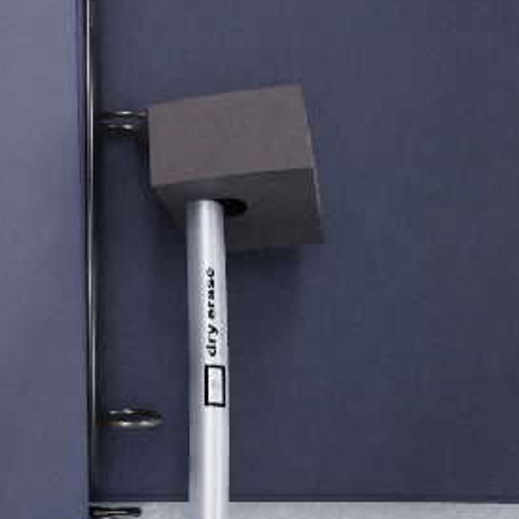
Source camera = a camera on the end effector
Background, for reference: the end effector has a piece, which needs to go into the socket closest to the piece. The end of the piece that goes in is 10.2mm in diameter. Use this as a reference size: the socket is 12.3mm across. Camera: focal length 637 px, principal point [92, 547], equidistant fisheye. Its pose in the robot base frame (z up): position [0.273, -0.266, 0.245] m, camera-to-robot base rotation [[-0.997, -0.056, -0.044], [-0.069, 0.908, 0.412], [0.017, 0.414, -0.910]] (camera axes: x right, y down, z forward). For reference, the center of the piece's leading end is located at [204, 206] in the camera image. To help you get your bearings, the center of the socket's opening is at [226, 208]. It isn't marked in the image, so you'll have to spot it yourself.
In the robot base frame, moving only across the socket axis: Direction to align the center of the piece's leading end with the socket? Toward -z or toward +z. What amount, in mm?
1 mm -z
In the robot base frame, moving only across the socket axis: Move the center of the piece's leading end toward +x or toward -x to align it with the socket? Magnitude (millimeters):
7 mm -x
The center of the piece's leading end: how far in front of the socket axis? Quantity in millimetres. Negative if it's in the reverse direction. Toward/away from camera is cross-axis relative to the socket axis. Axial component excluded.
3
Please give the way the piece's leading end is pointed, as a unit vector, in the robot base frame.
[0.05, -0.93, -0.36]
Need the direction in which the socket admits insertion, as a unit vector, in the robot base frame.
[0.06, -0.92, -0.39]
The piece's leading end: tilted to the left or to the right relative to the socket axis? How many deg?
1° right
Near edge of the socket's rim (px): [226, 197]
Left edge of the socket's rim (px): [204, 208]
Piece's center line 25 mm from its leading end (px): [206, 286]
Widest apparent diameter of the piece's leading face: 36 px
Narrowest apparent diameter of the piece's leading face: 16 px
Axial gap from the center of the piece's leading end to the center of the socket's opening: 1 mm
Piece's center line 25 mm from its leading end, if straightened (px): [208, 285]
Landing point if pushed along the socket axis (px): [203, 203]
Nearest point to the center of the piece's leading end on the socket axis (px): [226, 210]
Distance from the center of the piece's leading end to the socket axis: 7 mm
